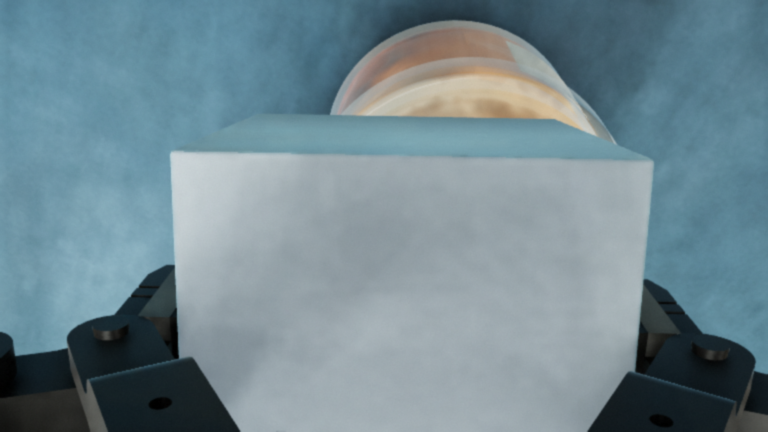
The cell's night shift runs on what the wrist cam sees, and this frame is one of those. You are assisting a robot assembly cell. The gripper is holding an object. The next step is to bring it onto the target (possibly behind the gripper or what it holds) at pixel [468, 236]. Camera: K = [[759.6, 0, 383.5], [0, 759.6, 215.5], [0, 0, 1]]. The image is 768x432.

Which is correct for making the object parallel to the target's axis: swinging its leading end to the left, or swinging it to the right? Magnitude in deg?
Right, 1 deg

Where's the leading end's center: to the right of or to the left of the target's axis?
Left

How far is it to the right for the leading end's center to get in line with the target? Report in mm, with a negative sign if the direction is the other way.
+16.8

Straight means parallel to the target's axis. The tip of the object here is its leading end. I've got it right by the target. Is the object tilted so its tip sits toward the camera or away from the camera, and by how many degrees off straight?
Tip away from the camera, 16°

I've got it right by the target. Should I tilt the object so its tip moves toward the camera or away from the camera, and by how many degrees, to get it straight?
Tip toward the camera, 16°
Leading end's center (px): (402, 260)
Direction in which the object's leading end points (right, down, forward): [0.02, -0.21, 0.98]
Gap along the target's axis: 11.5 mm
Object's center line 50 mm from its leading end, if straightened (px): (407, 403)
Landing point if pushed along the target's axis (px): (402, 236)
